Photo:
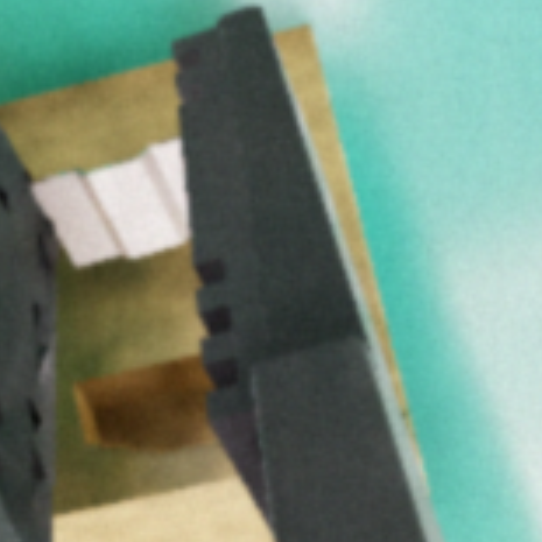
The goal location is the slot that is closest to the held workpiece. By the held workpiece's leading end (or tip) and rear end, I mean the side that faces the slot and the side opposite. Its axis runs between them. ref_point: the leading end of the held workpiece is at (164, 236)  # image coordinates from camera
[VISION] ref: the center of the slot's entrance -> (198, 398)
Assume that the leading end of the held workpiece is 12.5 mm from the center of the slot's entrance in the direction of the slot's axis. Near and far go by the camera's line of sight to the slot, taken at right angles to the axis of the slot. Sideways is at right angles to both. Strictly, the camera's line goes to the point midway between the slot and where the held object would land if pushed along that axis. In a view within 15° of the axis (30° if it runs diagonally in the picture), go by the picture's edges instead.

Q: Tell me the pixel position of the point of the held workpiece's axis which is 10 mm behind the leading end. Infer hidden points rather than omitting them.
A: (121, 153)
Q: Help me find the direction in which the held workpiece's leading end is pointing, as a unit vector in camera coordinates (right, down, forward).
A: [0.34, 0.70, 0.63]
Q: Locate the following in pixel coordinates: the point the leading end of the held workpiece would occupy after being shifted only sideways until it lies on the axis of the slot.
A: (163, 334)
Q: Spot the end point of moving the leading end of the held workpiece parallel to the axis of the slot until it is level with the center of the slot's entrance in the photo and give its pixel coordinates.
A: (197, 306)
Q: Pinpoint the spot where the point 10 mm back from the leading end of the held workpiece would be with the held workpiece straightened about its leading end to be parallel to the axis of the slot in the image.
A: (133, 170)
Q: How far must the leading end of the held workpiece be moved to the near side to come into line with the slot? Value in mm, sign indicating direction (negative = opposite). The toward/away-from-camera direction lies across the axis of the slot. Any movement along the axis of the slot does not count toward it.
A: 8.6
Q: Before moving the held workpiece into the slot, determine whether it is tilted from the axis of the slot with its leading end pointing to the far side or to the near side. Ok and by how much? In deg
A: Near side, 13.6 degrees
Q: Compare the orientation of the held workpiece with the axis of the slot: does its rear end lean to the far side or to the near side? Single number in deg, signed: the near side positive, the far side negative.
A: -13.6
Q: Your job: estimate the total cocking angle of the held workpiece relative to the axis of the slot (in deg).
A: 13.6 degrees
